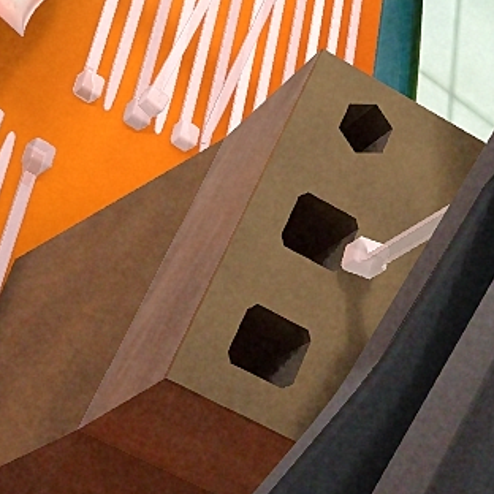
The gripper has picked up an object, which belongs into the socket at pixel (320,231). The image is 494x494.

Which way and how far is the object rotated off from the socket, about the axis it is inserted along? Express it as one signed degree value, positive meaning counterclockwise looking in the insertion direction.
+8°

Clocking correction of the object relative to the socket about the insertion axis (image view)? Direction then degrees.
CW 8 deg

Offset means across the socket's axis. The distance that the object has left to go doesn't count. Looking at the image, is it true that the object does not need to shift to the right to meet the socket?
Yes

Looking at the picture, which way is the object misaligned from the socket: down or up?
Down

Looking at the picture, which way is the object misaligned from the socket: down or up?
Down
